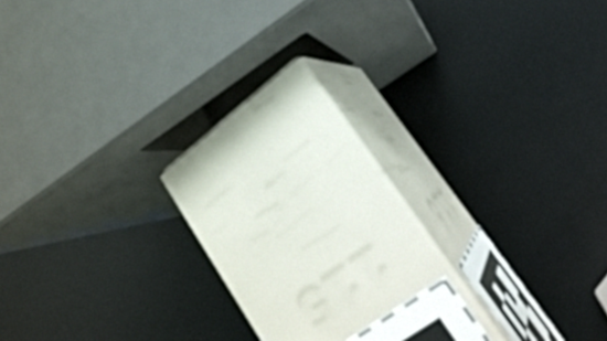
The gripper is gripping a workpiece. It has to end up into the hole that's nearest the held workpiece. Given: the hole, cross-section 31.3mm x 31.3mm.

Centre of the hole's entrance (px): (259,101)
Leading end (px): (267,115)
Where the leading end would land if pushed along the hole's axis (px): (260,103)
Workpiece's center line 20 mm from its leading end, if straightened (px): (328,216)

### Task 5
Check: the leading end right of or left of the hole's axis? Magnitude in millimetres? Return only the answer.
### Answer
0.1 mm right

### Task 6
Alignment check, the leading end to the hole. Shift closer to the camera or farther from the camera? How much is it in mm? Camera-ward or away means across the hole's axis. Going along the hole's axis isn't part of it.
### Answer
1.1 mm closer

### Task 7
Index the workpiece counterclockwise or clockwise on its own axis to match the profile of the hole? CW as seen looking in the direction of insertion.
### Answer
Clockwise
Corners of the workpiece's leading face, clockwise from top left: (156,174), (298,53), (359,65), (246,158)
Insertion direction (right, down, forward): [-0.51, -0.83, 0.22]
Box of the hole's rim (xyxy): [137, 31, 355, 151]

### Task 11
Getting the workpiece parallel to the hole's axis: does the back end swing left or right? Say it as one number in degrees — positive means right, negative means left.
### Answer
-3.7

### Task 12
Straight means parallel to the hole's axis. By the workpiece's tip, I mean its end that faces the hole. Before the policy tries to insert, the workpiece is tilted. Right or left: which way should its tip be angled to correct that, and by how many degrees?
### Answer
Right, 3.7 degrees
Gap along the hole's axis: 2.5 mm
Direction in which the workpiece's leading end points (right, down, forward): [-0.57, -0.80, 0.21]

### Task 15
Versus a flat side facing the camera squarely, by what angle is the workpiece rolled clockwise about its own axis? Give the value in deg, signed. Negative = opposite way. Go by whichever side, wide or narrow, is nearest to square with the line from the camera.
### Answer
-21.4

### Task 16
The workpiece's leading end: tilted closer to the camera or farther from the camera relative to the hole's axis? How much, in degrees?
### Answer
0.1 degrees farther

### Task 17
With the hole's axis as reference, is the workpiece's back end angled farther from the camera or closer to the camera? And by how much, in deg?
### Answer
0.1 degrees closer
